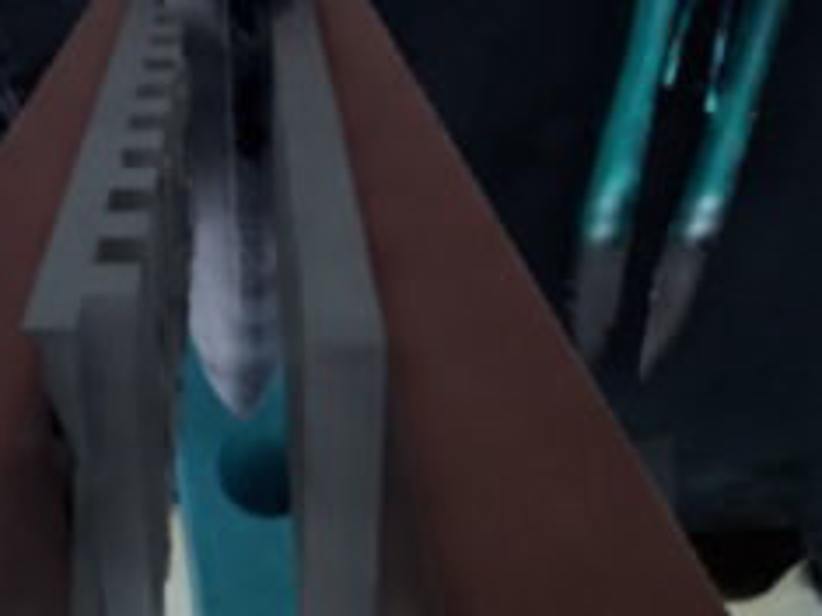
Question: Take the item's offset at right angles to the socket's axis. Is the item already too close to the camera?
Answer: No
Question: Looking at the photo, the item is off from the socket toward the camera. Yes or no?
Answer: No
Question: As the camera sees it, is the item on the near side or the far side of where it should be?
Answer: the far side
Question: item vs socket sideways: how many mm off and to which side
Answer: 2.3 mm, left
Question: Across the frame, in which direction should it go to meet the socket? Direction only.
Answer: right
